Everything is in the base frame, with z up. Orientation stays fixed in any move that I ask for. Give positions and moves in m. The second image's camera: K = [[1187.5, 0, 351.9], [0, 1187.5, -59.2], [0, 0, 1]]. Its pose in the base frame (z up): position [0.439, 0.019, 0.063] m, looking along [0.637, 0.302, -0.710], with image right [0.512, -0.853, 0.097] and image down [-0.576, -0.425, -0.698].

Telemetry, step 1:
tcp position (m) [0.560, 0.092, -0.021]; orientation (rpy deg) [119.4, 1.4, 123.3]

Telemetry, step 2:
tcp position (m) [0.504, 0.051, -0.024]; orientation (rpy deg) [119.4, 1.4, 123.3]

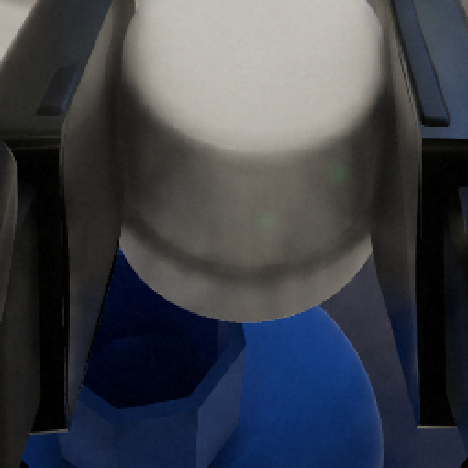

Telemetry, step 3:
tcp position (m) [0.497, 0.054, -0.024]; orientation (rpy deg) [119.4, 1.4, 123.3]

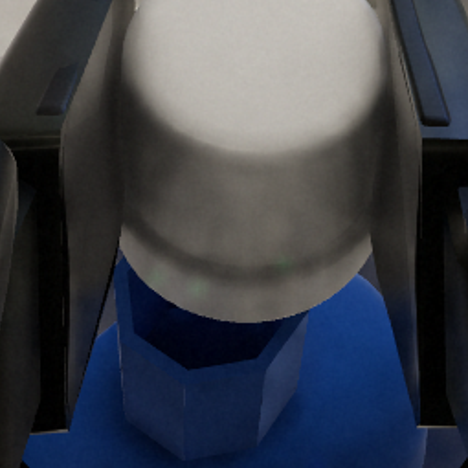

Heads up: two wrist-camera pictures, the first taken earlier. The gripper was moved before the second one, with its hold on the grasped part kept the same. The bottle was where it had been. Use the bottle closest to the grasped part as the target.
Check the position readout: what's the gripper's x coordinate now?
0.497 m
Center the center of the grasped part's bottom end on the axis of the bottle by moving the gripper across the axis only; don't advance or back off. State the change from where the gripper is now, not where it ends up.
[-0.003, 0.002, 0.000]
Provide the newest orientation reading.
[119.4, 1.4, 123.3]
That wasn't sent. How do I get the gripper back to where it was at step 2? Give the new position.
[0.504, 0.051, -0.024]
